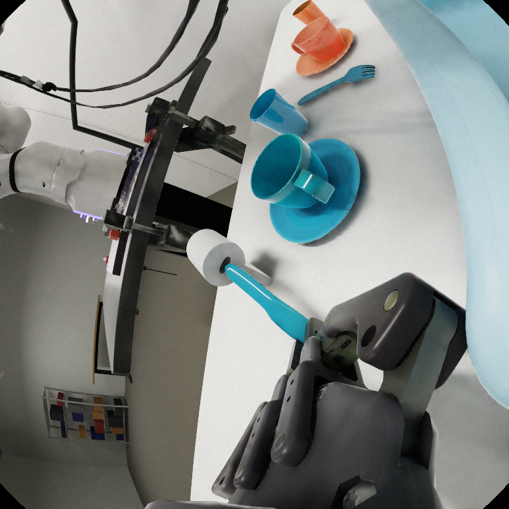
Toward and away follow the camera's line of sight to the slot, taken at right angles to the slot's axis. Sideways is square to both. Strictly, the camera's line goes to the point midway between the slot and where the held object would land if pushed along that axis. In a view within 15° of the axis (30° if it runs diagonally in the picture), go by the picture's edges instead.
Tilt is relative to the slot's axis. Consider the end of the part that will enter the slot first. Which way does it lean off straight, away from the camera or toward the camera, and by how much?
Toward the camera, 26°

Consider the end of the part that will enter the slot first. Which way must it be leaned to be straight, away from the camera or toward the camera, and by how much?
Away from the camera, 26°
